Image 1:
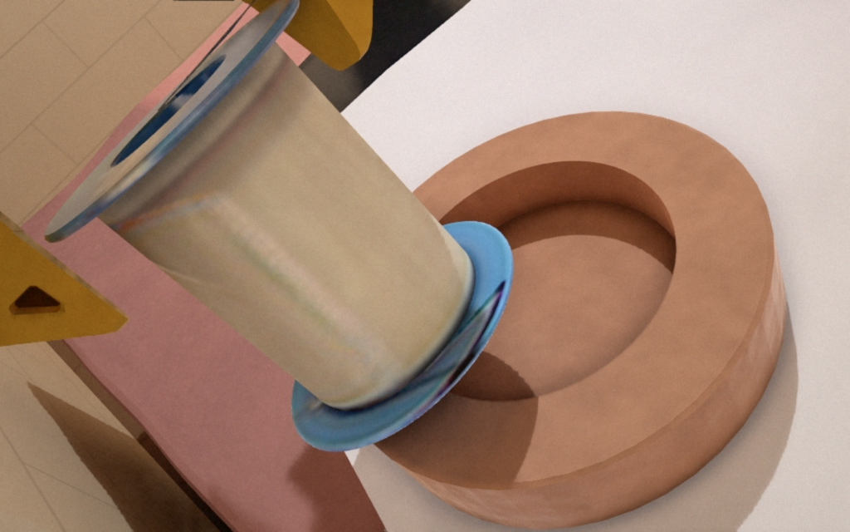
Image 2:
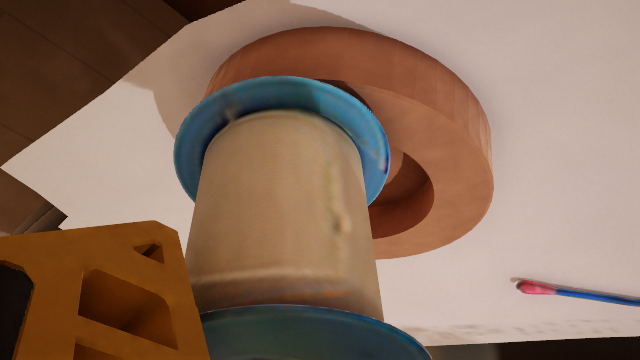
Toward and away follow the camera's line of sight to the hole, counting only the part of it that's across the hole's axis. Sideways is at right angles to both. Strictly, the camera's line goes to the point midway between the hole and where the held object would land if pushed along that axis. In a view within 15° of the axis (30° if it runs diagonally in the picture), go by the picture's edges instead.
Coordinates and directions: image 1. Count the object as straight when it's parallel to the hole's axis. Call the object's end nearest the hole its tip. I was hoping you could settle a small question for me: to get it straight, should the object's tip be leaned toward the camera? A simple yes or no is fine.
No
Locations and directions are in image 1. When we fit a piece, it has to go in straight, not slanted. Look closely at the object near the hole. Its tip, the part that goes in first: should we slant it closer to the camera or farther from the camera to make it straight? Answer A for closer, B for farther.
B
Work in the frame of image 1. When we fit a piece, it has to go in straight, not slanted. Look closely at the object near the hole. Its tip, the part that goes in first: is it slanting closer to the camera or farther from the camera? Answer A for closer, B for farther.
A
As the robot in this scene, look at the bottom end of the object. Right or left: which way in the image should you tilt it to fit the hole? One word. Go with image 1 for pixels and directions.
left
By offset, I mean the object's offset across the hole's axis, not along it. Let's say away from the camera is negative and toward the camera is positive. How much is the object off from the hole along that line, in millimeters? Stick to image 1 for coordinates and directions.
+2 mm
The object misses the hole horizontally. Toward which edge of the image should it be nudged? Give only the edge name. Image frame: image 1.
right
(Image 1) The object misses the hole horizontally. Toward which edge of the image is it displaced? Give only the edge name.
left
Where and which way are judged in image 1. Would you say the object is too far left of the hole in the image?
Yes
